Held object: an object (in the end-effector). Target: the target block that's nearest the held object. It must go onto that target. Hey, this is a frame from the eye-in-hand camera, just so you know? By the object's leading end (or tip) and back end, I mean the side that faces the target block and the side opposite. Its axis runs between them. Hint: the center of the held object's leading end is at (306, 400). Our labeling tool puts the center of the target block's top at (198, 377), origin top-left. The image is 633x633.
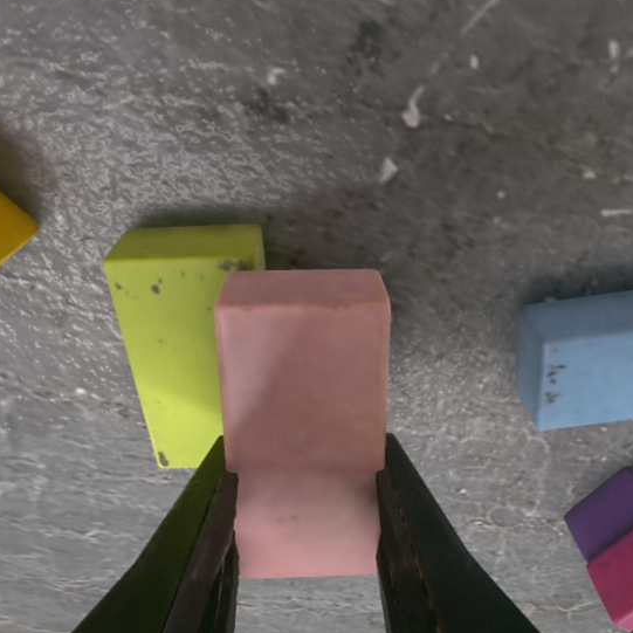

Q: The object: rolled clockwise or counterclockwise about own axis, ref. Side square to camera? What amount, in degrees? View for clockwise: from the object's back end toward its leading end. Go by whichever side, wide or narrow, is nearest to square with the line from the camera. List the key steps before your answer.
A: Across its leading end, its midline runs from (236, 402) to (375, 399)
Square to the camera, that would run from (236, 400) to (375, 401)
So it's rolled about 2° counterclockwise
Answer: 2° counterclockwise
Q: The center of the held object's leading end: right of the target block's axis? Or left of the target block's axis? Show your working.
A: Leading end at (306, 400), target block at (198, 377)
Gap along the axis ≈ 6.4 mm
Pushed straight on, it lands at (306, 378)
Its miss has a component of 106.5 px right
Scale that way ≈ 4.5 px/mm
Offset = 106.5 / 4.5 = 23.7 mm
Answer: Right
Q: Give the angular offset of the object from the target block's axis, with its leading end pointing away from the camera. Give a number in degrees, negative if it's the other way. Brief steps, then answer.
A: Leading end at (306, 400)
10 mm back along its center line: (305, 435)
If it were straight, that would be at (305, 441)
The difference has a component of 5.5 px closer to the camera
At about 3.75 px/mm, that's 5.5 / 3.75 = 1.5 mm
Its back end leans asin(1.5 / 10) = 9° that way, so its leading end points farther from the camera
Answer: 9
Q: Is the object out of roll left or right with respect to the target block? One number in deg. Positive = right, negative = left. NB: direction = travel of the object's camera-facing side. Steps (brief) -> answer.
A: Across its leading end, its midline runs from (236, 402) to (375, 399)
Matched to the target block, that would run from (236, 404) to (375, 397)
So it's rolled about 2° right
Answer: 2
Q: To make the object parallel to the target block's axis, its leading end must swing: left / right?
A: Left
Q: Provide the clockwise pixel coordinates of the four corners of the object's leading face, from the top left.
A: (226, 269), (379, 266), (371, 510), (244, 513)
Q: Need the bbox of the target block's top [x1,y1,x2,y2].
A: [96, 254, 277, 472]
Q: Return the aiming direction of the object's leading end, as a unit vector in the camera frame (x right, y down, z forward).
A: [-0.03, -0.29, 0.96]
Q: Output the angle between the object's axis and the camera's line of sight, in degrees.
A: 38
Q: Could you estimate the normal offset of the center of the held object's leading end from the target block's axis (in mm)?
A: 23.9
